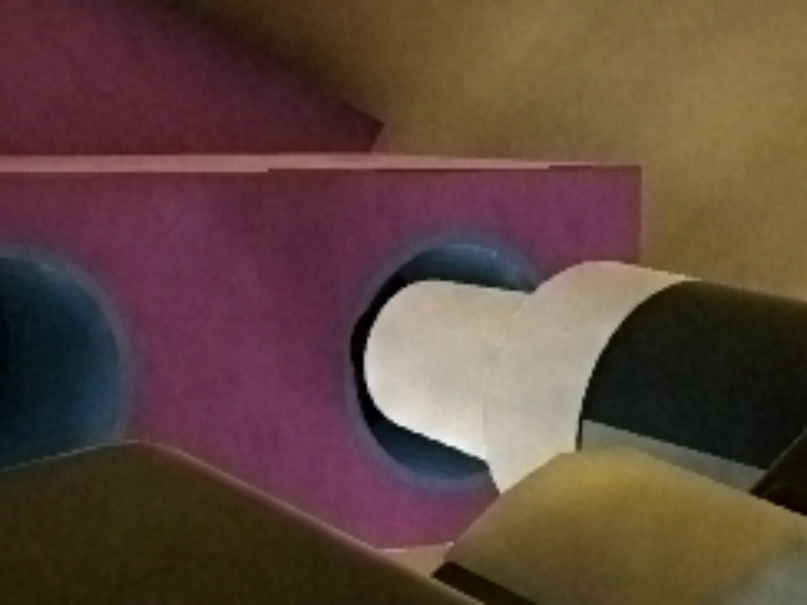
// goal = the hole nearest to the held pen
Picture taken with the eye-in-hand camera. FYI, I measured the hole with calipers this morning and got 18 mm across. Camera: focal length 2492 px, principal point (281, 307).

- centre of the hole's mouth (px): (456, 362)
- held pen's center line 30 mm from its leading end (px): (670, 420)
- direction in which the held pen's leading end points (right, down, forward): [-0.60, -0.16, 0.79]
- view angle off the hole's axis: 34°
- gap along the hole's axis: 6.5 mm
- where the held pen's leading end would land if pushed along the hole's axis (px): (322, 331)
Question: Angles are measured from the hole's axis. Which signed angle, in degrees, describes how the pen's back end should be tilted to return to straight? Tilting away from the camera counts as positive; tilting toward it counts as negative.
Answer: -9°
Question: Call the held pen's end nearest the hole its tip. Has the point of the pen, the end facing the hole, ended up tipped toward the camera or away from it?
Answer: Toward the camera
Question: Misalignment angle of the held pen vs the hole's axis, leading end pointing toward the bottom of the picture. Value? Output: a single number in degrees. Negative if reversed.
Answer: -4
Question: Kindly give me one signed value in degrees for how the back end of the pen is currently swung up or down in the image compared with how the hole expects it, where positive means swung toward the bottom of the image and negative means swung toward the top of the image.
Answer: +4°
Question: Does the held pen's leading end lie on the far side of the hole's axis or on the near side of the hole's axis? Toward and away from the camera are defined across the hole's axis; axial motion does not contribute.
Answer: near side
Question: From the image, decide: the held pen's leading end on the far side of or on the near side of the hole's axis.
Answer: near side
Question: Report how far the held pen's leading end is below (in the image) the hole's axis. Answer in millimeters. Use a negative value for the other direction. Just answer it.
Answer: -0.6
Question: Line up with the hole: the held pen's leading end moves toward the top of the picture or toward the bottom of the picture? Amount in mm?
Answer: down, 0.6 mm
